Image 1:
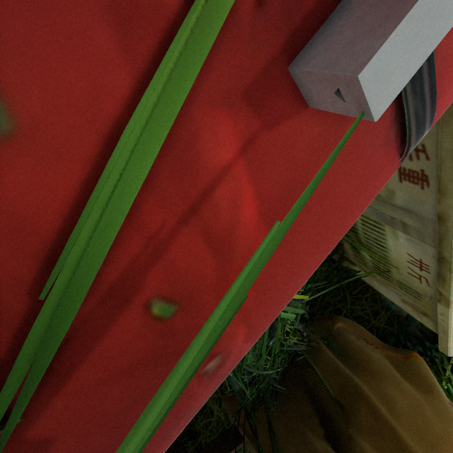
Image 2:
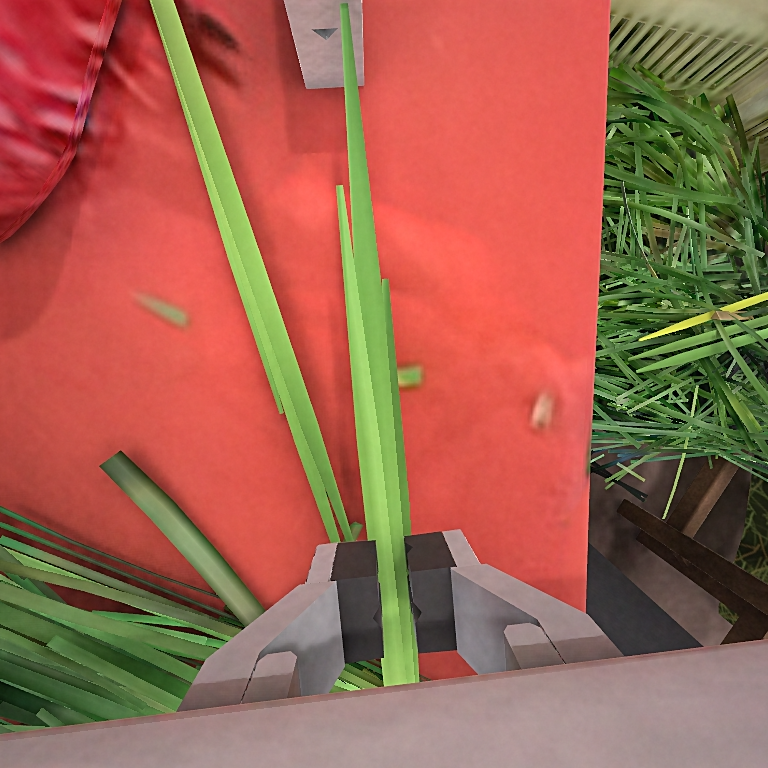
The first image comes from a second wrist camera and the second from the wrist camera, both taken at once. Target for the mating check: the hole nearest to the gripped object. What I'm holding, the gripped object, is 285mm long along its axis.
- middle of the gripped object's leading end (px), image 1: (363, 112)
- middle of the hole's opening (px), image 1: (337, 94)
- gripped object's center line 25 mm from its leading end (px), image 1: (315, 179)
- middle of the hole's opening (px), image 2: (325, 34)
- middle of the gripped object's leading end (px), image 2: (344, 4)
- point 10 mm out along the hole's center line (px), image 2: (329, 77)
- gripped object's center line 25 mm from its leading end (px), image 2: (353, 114)
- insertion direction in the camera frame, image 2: [-0.08, -0.99, -0.13]
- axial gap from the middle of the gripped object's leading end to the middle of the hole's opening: 0 mm
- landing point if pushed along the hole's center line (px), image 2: (343, 2)
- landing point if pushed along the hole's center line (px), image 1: (364, 110)
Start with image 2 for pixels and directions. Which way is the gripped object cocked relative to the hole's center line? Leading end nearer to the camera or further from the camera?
further
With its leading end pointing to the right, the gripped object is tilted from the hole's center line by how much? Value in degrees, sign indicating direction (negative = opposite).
0.4
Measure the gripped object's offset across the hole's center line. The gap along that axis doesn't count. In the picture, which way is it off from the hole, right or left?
right
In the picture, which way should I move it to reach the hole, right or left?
left
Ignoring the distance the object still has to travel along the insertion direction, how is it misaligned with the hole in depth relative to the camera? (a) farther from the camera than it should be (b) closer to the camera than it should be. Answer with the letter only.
b
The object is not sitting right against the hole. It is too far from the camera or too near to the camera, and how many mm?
Too near to the camera, by 8 mm.
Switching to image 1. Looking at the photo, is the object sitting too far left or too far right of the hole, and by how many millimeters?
Too far right, 9 mm
